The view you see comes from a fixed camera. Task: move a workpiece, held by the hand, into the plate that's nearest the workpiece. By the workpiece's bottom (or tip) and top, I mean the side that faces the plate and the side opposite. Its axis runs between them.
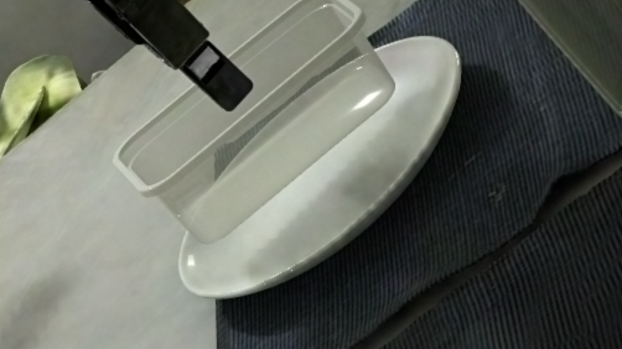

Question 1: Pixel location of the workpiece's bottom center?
[288, 154]
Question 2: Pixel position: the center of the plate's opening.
[317, 162]
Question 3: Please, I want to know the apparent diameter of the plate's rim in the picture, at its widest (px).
341
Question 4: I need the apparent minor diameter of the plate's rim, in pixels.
128
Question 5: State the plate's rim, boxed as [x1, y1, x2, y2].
[187, 40, 452, 289]
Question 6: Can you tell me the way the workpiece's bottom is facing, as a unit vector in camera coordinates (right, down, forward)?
[0.59, 0.73, 0.33]
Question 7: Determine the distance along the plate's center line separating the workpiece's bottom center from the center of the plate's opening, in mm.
15
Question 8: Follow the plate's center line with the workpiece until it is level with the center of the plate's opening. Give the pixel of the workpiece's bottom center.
[305, 172]
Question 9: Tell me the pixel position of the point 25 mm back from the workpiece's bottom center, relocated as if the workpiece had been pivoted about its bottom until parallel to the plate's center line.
[259, 122]
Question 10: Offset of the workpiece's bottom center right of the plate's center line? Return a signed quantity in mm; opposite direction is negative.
-8
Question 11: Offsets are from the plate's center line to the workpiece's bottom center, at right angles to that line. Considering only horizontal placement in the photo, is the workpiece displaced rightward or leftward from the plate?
It's displaced leftward.
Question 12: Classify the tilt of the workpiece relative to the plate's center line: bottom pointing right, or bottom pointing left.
Left
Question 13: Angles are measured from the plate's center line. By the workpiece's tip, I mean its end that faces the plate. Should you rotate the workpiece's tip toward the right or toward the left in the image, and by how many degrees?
Toward the right, 5°
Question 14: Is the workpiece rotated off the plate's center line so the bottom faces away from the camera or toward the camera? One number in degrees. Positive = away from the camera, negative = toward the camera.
-1
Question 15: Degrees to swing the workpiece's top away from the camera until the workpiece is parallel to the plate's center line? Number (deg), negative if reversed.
-1
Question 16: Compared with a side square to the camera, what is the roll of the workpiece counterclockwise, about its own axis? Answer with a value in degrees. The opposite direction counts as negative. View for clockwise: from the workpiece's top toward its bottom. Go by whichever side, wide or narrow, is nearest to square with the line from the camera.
5
